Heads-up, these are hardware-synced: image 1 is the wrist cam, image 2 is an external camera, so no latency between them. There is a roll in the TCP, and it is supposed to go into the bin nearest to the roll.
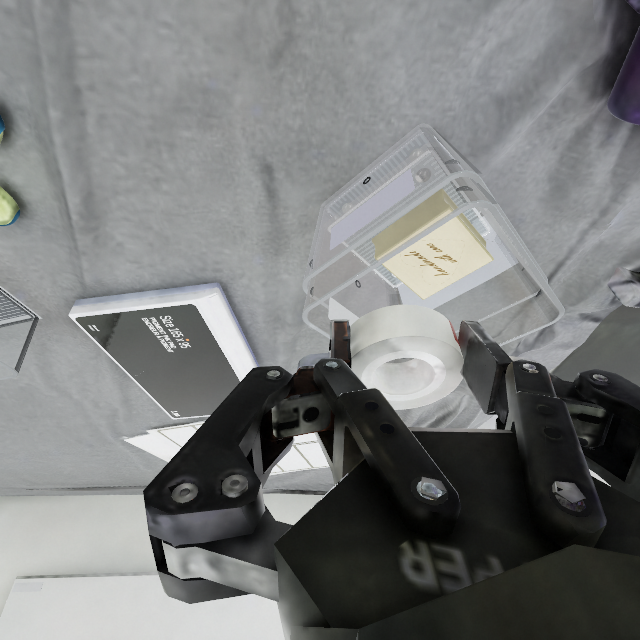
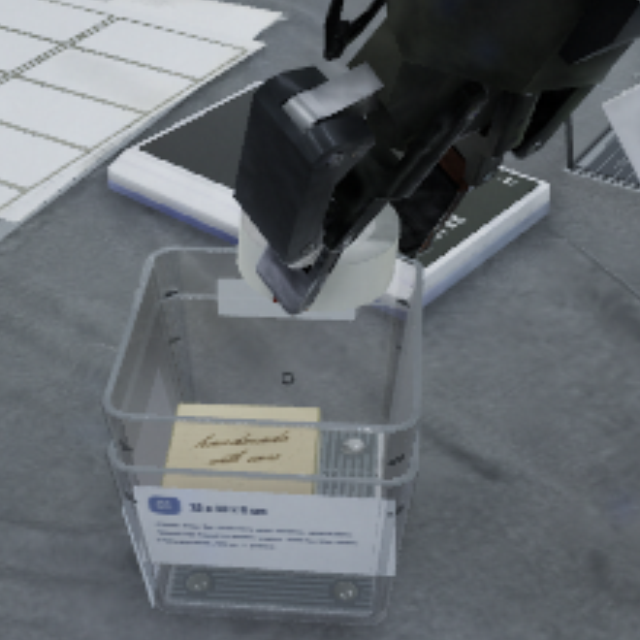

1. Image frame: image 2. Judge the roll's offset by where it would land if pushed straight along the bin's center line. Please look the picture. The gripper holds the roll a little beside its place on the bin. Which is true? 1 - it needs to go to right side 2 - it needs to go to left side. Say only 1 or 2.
2
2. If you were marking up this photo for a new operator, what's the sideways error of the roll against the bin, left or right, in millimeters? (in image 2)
Right, 15 mm
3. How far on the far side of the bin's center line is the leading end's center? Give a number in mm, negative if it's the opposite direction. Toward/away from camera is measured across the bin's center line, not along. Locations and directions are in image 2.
15
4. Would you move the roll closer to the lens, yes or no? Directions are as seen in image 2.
Yes
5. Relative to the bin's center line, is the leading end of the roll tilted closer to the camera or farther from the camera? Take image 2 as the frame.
farther
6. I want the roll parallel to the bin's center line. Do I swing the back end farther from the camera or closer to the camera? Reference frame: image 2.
farther
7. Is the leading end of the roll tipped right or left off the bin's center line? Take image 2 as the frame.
left
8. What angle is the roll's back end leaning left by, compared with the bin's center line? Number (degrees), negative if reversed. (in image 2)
-5
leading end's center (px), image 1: (397, 344)
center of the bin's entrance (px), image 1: (434, 316)
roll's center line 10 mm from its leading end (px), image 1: (400, 361)
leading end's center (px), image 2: (315, 264)
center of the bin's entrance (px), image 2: (272, 329)
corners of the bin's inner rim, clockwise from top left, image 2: (157, 249), (417, 258), (412, 426), (105, 412)
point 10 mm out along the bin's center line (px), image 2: (271, 304)
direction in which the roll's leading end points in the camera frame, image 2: [-0.06, 0.85, 0.52]
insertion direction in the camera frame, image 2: [0.03, 0.88, 0.47]
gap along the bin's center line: 16 mm
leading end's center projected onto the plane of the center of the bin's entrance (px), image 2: (316, 304)
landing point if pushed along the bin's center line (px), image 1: (392, 318)
